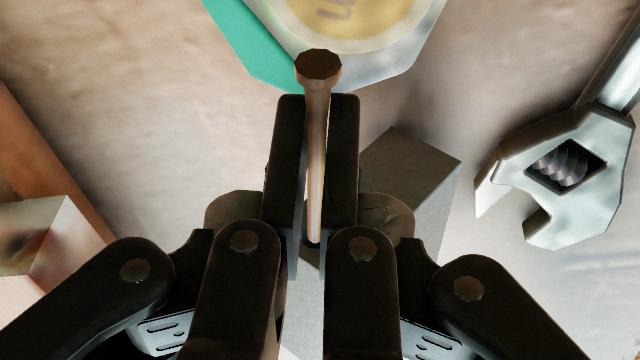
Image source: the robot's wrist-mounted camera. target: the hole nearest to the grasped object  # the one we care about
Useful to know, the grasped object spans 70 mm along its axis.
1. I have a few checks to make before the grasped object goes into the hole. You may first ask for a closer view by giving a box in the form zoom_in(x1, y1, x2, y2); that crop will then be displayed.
zoom_in(240, 170, 390, 320)
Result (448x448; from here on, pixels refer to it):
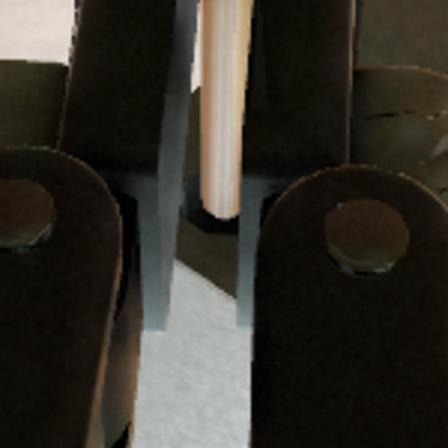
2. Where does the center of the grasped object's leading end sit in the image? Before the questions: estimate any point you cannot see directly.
(224, 221)
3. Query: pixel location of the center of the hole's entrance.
(224, 198)
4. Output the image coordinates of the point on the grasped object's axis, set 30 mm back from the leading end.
(227, 38)
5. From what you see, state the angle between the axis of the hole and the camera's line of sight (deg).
39.8 degrees
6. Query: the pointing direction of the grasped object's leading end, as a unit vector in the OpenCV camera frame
[-0.01, 0.61, 0.79]
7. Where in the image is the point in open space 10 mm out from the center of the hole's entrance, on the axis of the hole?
(226, 133)
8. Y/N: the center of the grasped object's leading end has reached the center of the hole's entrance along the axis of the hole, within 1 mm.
Yes
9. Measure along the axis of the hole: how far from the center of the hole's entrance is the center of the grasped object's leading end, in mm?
0.6 mm
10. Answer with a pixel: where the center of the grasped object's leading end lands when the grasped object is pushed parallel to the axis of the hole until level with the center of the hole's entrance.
(224, 225)
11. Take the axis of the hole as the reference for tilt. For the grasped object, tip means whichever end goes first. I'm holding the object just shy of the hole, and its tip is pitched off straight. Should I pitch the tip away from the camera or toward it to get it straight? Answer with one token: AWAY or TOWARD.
TOWARD
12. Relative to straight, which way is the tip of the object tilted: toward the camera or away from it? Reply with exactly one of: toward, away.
away
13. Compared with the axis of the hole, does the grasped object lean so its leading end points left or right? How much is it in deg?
Right, 0.4 degrees
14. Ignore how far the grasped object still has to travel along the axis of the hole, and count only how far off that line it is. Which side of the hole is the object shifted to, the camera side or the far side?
The camera side, 3.4 mm.
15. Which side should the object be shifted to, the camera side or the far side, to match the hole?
The far side, 3.4 mm.
